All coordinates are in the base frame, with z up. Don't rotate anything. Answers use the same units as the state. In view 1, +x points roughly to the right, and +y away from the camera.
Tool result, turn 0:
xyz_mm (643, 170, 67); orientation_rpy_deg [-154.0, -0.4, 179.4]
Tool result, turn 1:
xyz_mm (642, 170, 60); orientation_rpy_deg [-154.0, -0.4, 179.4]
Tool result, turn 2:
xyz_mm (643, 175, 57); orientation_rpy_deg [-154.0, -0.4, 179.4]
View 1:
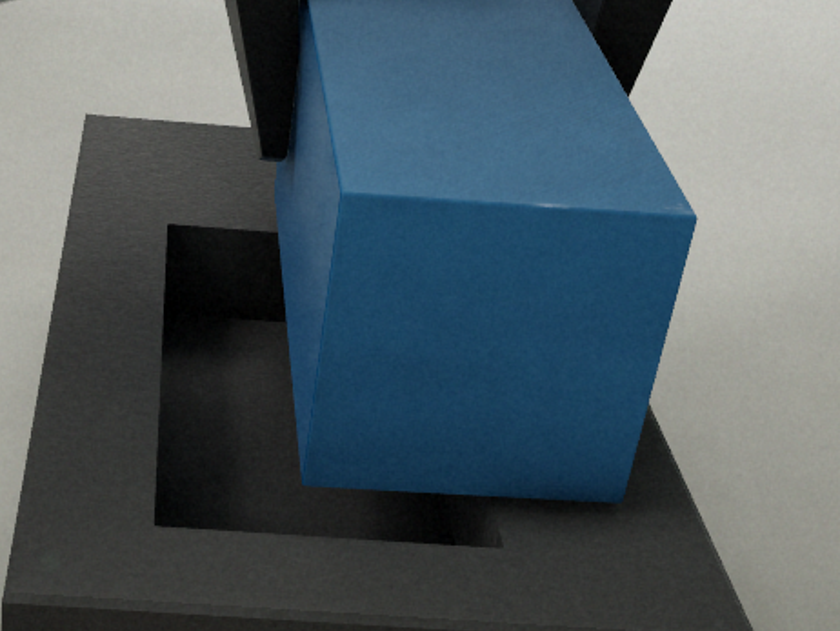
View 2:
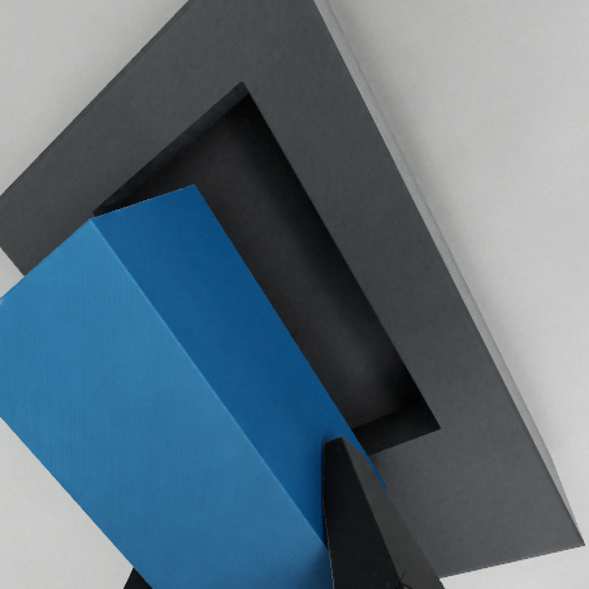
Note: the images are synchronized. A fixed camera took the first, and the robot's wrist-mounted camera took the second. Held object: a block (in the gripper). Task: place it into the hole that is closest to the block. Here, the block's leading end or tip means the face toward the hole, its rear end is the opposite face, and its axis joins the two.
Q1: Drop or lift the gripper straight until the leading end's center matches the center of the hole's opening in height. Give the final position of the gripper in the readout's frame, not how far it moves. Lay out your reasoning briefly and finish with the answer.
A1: Now at (643, 175, 57)
Move by (0, 0, -3)
x: 643 + 0 = 643
y: 175 + 0 = 175
z: 57 - 3 = 54
Answer: (643, 175, 54)
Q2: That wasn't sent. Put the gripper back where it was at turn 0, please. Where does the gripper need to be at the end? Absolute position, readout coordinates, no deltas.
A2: (643, 170, 67)
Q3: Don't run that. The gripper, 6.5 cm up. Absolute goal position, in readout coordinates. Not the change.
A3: (643, 175, 122)
